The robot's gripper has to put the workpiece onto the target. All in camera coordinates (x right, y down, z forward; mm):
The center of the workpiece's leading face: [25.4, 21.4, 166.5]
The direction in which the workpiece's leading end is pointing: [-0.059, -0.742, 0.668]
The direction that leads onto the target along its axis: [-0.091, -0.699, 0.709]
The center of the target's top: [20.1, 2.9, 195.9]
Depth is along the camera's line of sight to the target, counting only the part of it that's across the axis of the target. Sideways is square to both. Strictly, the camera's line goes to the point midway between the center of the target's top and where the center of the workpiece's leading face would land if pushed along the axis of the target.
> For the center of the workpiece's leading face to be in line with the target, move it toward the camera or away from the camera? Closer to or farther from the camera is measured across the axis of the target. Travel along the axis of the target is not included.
Away
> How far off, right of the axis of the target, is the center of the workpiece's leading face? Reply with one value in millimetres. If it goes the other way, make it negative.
4
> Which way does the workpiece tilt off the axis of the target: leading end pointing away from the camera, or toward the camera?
Toward
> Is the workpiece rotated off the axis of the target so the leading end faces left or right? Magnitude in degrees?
2.6° right
